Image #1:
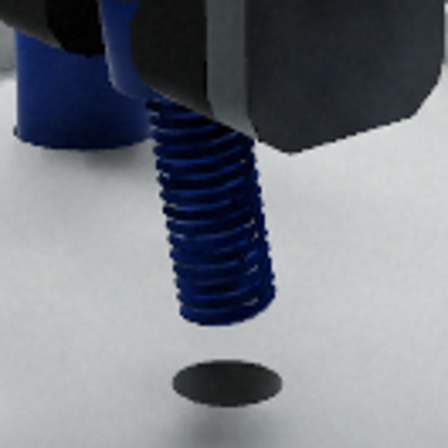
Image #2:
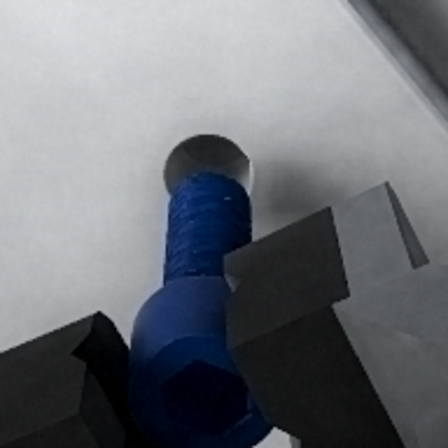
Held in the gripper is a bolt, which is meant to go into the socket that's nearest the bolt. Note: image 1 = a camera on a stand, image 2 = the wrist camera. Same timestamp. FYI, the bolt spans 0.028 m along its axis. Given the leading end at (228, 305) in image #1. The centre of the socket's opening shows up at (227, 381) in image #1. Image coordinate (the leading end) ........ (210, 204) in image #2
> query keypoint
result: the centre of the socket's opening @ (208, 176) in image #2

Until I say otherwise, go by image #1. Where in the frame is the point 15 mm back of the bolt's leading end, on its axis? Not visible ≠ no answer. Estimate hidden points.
(201, 135)
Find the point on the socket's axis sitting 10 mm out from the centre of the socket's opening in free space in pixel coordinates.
(227, 268)
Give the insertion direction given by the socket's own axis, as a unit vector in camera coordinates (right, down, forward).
[0.00, 0.97, 0.26]
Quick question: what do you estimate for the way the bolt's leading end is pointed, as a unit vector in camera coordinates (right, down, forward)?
[0.15, 0.94, 0.32]
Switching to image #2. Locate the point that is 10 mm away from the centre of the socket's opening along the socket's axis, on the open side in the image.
(202, 216)
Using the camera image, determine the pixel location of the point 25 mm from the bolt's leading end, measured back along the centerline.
(205, 372)
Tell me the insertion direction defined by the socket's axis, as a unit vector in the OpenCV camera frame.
[0.09, -0.23, 0.97]
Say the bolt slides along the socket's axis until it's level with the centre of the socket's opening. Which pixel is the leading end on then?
(213, 176)
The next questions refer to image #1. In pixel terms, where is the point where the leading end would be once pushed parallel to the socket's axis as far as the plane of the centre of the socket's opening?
(228, 384)
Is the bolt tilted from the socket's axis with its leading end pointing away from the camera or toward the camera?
Away
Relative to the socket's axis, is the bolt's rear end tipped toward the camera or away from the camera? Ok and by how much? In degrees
Toward, 3.9°
